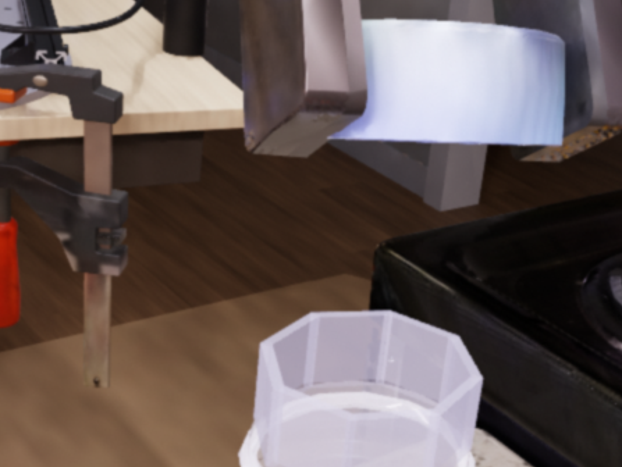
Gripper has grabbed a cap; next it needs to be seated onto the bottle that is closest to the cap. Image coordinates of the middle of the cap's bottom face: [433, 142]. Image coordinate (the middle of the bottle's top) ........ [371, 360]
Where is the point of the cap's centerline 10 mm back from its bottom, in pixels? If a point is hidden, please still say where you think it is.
[435, 64]

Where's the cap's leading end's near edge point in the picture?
[430, 142]

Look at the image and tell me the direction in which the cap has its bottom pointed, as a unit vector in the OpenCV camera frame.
[-0.04, 1.00, 0.04]

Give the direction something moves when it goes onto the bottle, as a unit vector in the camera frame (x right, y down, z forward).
[-0.17, 0.92, 0.34]

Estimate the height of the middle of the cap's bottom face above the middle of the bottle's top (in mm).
25 mm

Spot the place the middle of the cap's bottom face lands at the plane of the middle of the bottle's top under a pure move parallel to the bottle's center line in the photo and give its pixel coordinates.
[410, 312]

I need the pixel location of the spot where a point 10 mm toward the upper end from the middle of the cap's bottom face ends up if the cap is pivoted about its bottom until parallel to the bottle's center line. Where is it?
[443, 67]

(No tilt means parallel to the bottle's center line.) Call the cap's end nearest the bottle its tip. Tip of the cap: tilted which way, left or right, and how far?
6° to the right

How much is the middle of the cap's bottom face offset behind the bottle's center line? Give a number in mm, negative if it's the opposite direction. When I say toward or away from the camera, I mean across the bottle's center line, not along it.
14

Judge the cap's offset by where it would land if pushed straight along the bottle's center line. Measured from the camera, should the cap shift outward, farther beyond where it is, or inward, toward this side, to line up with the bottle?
Inward

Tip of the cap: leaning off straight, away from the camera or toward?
Toward

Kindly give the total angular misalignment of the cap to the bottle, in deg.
19 degrees
